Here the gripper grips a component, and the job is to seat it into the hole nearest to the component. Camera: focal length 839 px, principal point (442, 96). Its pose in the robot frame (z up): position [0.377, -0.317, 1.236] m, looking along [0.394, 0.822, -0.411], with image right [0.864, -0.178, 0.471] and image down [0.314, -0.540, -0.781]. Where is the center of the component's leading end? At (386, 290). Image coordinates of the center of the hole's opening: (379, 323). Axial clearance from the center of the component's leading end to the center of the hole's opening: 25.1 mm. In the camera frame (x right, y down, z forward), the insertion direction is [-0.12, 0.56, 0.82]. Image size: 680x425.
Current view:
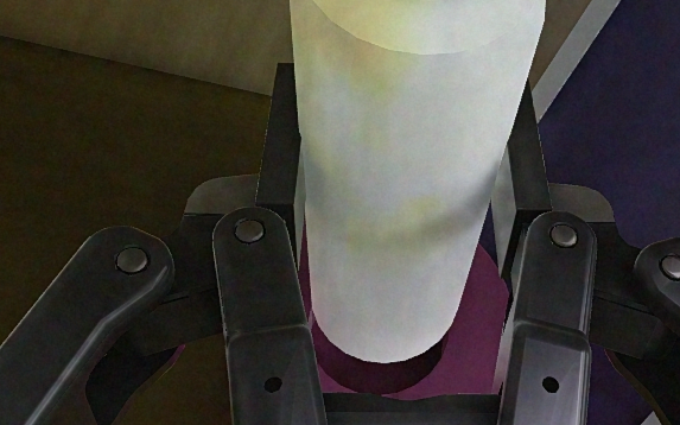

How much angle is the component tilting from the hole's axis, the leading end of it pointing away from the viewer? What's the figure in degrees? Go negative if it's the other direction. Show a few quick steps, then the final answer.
If it were straight, the component would be seen about 22° from end-on
It's seen about 22° from end-on
Its tail end leans 22 - 22 = 0°
Final answer: 0
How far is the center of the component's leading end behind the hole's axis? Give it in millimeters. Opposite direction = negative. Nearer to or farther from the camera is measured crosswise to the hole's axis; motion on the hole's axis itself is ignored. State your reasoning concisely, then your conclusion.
Leading end at (386, 290), hole at (379, 323)
Gap along the axis ≈ 25.1 mm
Pushed straight in, it lands at (380, 321)
Its miss has a component of 2.6 px away from the viewer
Scale that way ≈ 3.22 px/mm
Offset = 2.6 / 3.22 = 0.8 mm
Final answer: +0.8
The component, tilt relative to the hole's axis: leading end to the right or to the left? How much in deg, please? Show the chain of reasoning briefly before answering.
Leading end at (386, 290)
50 mm back along its center line: (396, 206)
If it were straight, that would be at (400, 209)
The difference has a component of 3.8 px to the left
At about 4.32 px/mm, that's 3.8 / 4.32 = 0.9 mm
Its tail end leans asin(0.9 / 50) = 1° that way, so its leading end points to the right
Final answer: right, 1°
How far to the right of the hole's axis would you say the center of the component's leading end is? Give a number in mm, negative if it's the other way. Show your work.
Leading end at (386, 290), hole at (379, 323)
Gap along the axis ≈ 25.1 mm
Pushed straight in, it lands at (380, 321)
Its miss has a component of 0.8 px to the right
Scale that way ≈ 3.29 px/mm
Offset = 0.8 / 3.29 = 0.2 mm
Final answer: +0.2
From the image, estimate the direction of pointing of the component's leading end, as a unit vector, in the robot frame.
[0.41, 0.37, -0.83]
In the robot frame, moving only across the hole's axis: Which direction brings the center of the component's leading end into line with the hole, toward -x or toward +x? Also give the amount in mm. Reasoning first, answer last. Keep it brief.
Move to the right ≈ -0.2 mm, along [0.92, -0.24, 0.32]
Move away from the viewer ≈ -0.8 mm, along [0.08, 0.89, 0.45]
x: -0.2 × 0.92 + -0.8 × 0.08 = -0.2 mm
Final answer: -x, 0.2 mm
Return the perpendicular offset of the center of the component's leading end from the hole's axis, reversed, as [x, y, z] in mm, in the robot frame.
[-0.3, -0.7, -0.4]
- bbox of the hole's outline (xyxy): [307, 258, 449, 395]
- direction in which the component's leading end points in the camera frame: [-0.10, 0.58, 0.81]
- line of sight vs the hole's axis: 20°
